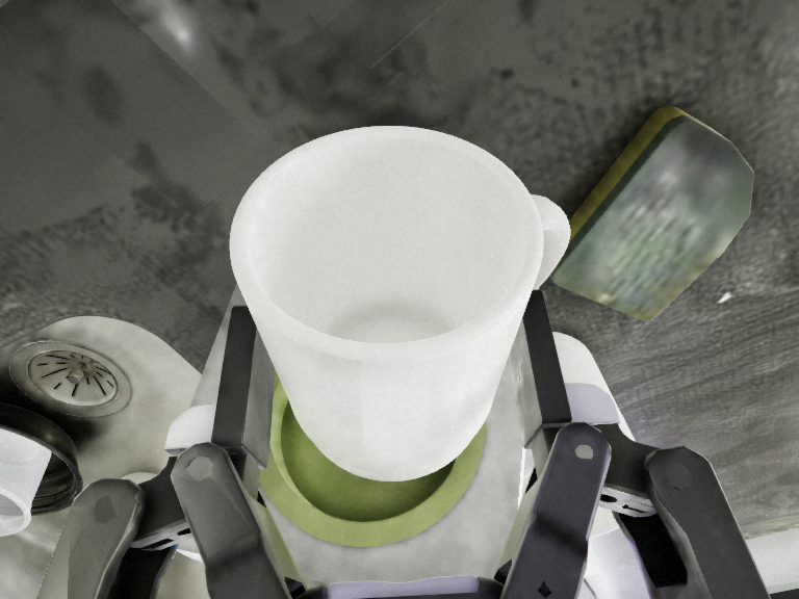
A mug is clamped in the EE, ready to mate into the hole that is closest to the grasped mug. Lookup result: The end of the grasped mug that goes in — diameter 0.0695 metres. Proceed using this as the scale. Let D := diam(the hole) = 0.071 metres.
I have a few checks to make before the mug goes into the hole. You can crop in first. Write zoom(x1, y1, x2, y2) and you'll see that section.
zoom(220, 70, 700, 550)
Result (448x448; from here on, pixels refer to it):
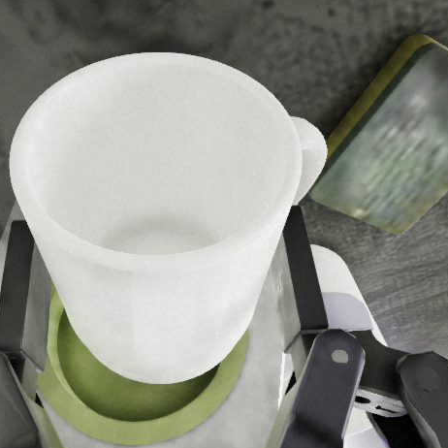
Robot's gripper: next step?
Swing the mug's tail end 3° to the left and 8° nearer to the camera, pivoting on its leading end. Shift the mug 10.9 mm to the left and 6.1 mm nearer to the camera. Then push it straight in.
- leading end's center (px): [161, 297]
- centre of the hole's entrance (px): [137, 322]
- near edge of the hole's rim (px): [154, 419]
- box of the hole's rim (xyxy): [46, 238, 228, 421]
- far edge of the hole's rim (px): [122, 240]
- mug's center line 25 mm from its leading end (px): [160, 266]
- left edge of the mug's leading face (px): [75, 313]
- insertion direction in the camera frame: [0.02, 0.45, 0.89]
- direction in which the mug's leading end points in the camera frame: [0.00, 0.58, 0.82]
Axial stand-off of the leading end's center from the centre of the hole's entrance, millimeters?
Unclear when looking along the axis: about 0 to 17 mm. A look from the side would help.
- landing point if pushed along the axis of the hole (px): [161, 301]
